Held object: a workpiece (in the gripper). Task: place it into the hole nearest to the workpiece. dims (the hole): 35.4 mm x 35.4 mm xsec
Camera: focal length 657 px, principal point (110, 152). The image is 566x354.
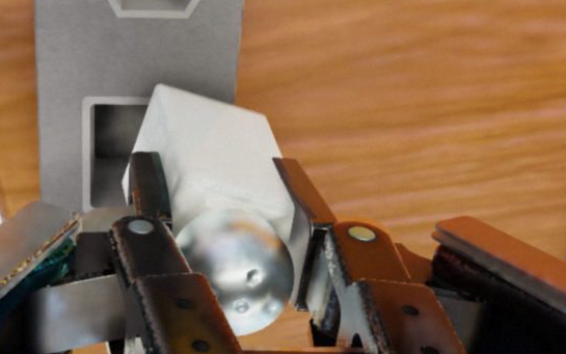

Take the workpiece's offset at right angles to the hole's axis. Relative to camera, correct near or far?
Far
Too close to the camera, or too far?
Too close.
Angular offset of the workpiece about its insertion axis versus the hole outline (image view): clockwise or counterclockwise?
clockwise
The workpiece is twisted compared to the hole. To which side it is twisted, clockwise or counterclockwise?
Clockwise
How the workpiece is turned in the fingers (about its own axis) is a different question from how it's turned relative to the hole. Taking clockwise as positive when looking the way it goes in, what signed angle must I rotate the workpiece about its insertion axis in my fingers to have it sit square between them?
-14.9°
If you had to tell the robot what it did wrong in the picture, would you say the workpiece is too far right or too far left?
I'd say it's too far right.
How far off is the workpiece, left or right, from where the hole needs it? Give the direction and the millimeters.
14 mm right
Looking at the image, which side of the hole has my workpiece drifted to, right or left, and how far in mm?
Right, 14 mm
